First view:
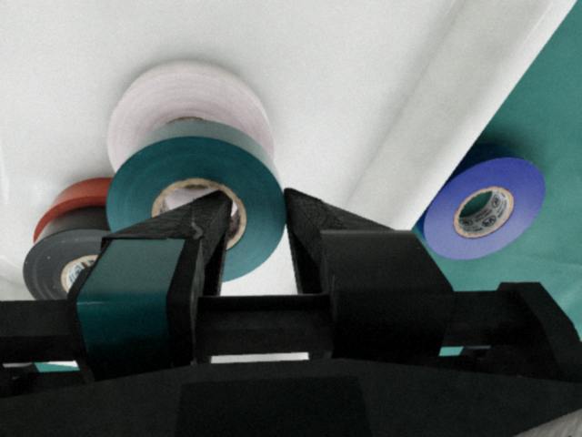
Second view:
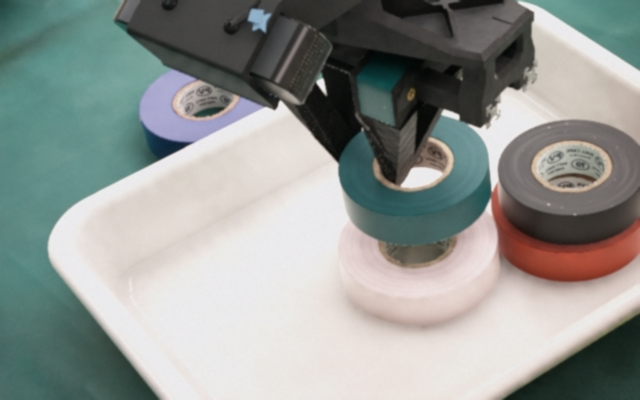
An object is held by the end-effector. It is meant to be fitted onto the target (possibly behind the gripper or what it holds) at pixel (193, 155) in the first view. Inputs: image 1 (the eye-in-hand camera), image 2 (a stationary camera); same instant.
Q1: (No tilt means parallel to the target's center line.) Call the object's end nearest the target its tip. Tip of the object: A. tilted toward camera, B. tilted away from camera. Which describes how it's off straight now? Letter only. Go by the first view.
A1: B
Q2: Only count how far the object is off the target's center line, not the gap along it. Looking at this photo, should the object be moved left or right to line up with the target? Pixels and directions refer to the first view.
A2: It should be moved left.
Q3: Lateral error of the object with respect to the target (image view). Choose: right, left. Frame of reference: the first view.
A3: Right
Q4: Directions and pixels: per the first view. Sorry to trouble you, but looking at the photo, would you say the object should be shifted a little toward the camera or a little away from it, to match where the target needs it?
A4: toward
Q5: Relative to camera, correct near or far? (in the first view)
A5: Near
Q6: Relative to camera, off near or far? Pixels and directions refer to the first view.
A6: Far
